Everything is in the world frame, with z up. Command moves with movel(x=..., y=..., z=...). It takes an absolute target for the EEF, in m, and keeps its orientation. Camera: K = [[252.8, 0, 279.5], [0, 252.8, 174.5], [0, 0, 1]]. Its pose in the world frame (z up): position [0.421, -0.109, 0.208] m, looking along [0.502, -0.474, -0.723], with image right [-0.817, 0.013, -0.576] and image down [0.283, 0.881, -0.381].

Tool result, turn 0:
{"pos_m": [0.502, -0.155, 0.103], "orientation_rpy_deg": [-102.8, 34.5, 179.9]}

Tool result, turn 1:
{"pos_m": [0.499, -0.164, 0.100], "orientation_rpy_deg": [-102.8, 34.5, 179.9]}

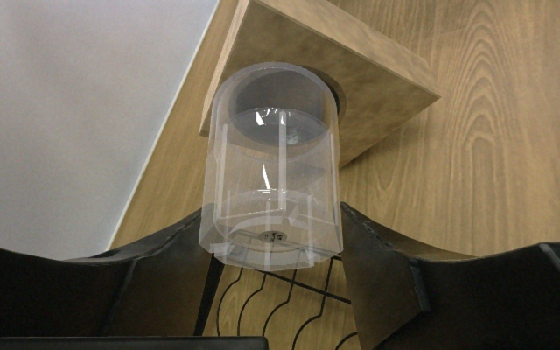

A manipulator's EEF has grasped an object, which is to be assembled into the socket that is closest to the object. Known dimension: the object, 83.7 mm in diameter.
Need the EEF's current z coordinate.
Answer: 0.100 m

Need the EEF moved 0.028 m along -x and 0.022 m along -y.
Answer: movel(x=0.471, y=-0.186, z=0.100)

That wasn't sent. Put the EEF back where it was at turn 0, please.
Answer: movel(x=0.502, y=-0.155, z=0.103)
